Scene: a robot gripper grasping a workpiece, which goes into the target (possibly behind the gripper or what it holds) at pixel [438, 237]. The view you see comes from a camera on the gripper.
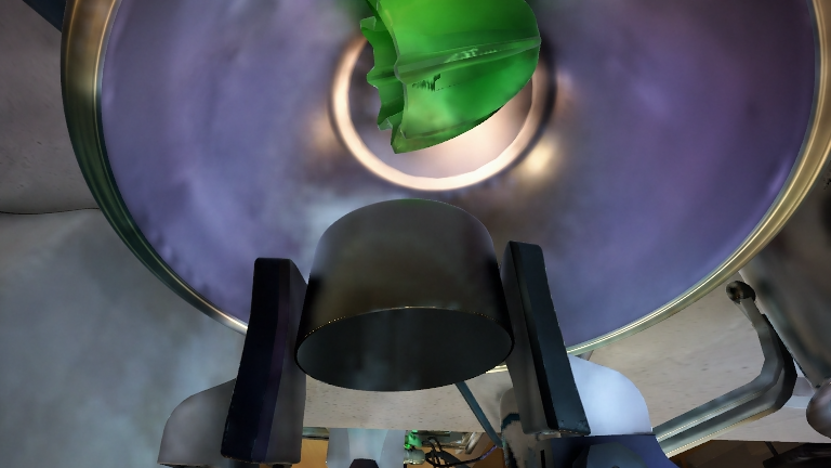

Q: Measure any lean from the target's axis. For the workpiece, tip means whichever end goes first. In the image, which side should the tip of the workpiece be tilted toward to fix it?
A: Right

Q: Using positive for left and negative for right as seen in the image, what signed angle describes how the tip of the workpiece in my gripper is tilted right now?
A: 5°

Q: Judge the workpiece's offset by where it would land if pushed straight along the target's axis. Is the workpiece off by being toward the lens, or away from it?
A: Toward the lens, 17.5 mm.

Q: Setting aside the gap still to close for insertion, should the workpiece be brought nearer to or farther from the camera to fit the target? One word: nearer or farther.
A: farther

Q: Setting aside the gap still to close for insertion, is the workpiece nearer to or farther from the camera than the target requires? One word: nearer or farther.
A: nearer

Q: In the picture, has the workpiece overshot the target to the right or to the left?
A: It has overshot to the left.

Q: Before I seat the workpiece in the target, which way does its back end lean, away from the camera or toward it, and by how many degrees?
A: Away from the camera, by 5 degrees.

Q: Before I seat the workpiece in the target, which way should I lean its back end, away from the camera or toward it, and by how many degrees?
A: Toward the camera, by 5 degrees.

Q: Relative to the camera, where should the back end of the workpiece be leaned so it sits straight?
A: Toward the camera
